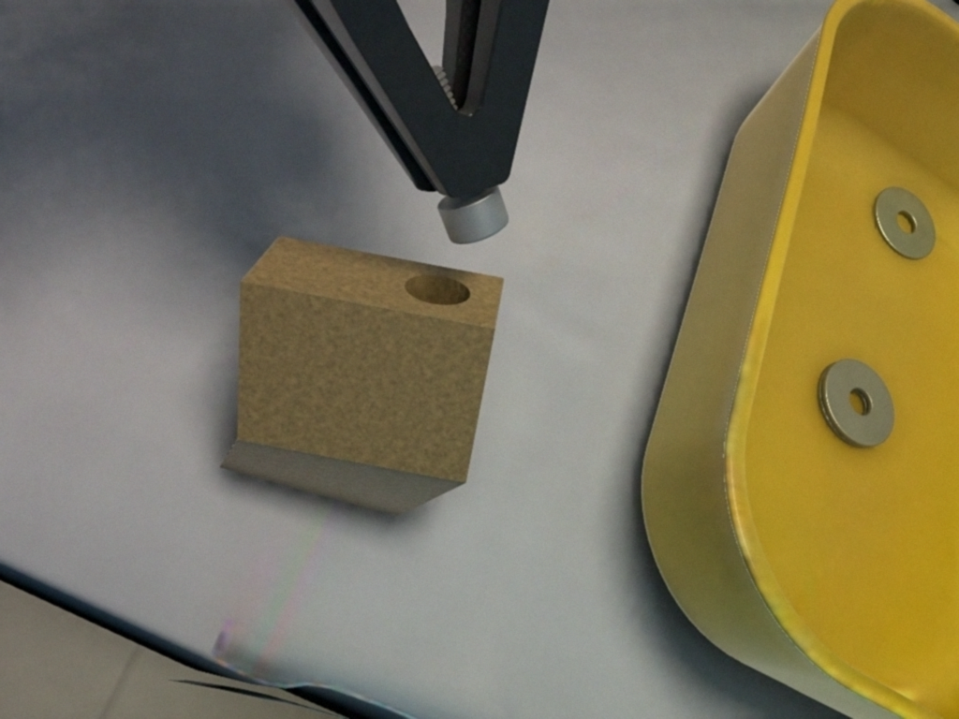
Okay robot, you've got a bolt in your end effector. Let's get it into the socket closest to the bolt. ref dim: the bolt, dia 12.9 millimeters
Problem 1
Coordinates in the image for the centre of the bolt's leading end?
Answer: (480, 230)
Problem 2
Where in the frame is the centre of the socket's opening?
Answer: (437, 289)
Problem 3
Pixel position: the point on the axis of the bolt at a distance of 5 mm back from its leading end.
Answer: (471, 208)
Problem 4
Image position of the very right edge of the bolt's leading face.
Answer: (510, 221)
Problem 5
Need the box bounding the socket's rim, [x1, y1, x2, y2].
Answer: [404, 275, 470, 305]
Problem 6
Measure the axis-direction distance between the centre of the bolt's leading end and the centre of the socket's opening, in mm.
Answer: 13.3
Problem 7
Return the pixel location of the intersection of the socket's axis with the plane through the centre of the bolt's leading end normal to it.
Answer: (446, 230)
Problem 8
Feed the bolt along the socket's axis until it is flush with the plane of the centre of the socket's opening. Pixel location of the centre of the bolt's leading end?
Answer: (470, 289)
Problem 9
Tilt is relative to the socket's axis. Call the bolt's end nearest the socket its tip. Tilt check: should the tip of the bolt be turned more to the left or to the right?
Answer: left
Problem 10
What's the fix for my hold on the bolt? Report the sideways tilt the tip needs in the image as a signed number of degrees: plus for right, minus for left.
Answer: -28°
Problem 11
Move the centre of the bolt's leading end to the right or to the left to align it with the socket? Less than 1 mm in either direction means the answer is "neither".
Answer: left
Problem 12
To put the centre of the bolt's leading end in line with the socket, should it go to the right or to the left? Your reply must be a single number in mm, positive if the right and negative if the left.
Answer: -6.7
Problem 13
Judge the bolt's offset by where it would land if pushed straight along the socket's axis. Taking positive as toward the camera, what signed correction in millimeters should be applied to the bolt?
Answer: +2.7 mm
